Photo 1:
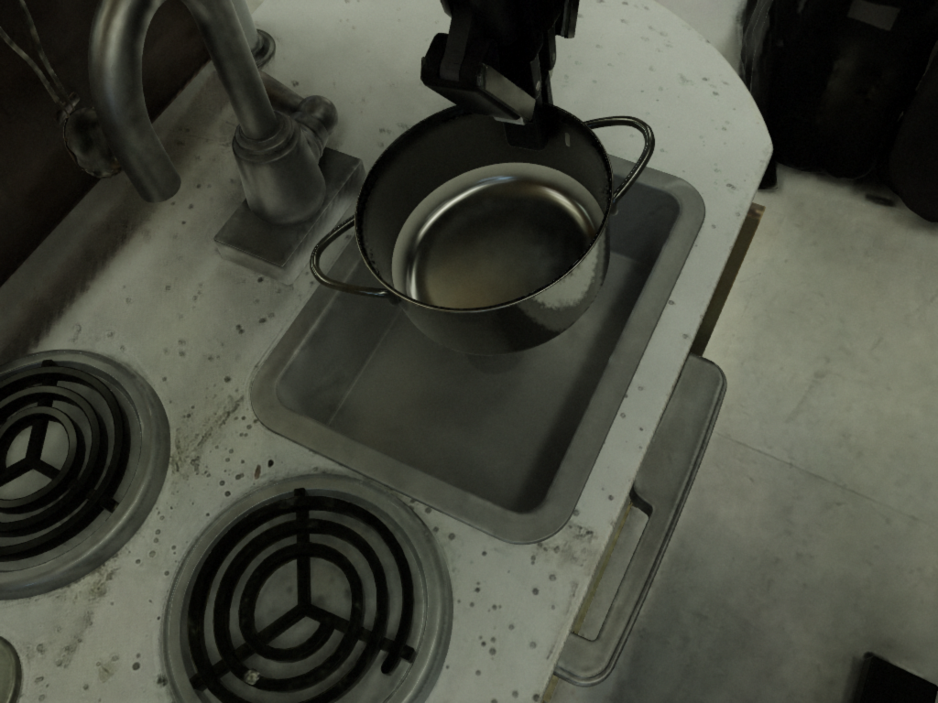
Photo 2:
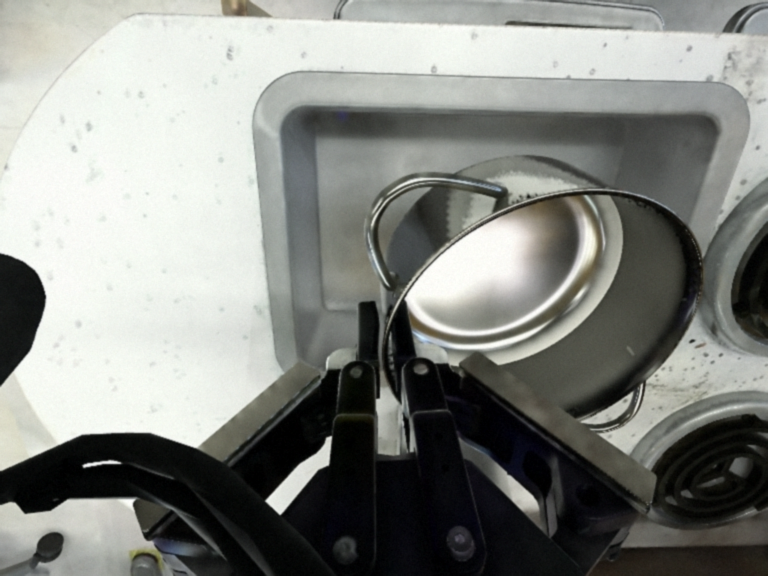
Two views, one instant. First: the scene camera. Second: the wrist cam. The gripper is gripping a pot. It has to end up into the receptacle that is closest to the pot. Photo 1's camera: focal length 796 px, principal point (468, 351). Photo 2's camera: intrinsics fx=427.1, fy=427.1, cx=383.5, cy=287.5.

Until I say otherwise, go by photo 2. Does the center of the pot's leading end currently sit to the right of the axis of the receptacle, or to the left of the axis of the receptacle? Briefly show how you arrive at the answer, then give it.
Leading end at (492, 262), receptacle at (486, 258)
Gap along the axis ≈ 23.9 mm
Pushed straight in, it lands at (481, 246)
Its miss has a component of 6.4 px to the left
Scale that way ≈ 1.73 px/mm
Offset = 6.4 / 1.73 = 3.7 mm
Answer: Left
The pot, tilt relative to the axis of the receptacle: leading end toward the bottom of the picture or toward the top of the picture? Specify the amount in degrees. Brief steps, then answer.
Leading end at (492, 262)
50 mm back along its center line: (531, 323)
If it were straight, that would be at (523, 309)
The difference has a component of 16.1 px toward the bottom of the picture
At about 2.11 px/mm, that's 16.1 / 2.11 = 7.6 mm
Its back end leans asin(7.6 / 50) = 9° that way, so its leading end points toward the top of the picture
Answer: Up, 9°
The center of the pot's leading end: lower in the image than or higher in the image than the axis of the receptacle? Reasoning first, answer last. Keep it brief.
Leading end at (492, 262), receptacle at (486, 258)
Gap along the axis ≈ 23.9 mm
Pushed straight in, it lands at (481, 246)
Its miss has a component of 12.1 px toward the top of the picture
Scale that way ≈ 1.65 px/mm
Offset = 12.1 / 1.65 = 7.3 mm
Answer: Higher
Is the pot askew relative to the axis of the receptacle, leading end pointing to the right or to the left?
Left
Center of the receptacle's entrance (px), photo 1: (489, 291)
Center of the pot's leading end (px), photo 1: (503, 266)
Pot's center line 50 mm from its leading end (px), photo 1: (484, 210)
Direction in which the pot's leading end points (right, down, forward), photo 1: [0.22, 0.46, 0.86]
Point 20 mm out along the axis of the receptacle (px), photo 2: (495, 272)
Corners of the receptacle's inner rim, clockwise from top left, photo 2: (276, 104), (727, 114), (638, 371), (297, 371)
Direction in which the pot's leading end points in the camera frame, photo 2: [-0.12, -0.56, 0.82]
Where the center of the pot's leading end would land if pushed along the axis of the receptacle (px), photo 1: (503, 290)
